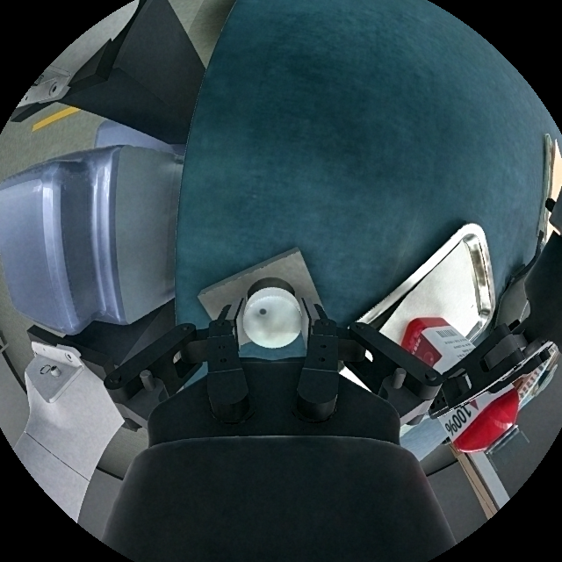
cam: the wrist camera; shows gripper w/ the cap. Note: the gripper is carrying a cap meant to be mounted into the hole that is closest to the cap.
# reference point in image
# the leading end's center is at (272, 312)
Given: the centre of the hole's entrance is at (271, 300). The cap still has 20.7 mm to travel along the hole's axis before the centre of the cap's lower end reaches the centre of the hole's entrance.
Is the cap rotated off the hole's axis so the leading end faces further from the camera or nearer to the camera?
further

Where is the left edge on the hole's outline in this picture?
(246, 301)

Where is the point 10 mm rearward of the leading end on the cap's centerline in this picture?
(272, 319)

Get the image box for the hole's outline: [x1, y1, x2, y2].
[246, 277, 296, 322]

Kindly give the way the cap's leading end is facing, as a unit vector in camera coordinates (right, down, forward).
[-0.05, -0.30, 0.95]

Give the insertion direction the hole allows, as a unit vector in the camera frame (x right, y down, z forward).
[-0.06, -0.37, 0.93]

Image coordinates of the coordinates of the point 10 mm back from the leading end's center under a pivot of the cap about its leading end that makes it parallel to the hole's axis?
(272, 320)

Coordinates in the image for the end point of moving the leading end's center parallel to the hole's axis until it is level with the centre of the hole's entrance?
(272, 300)
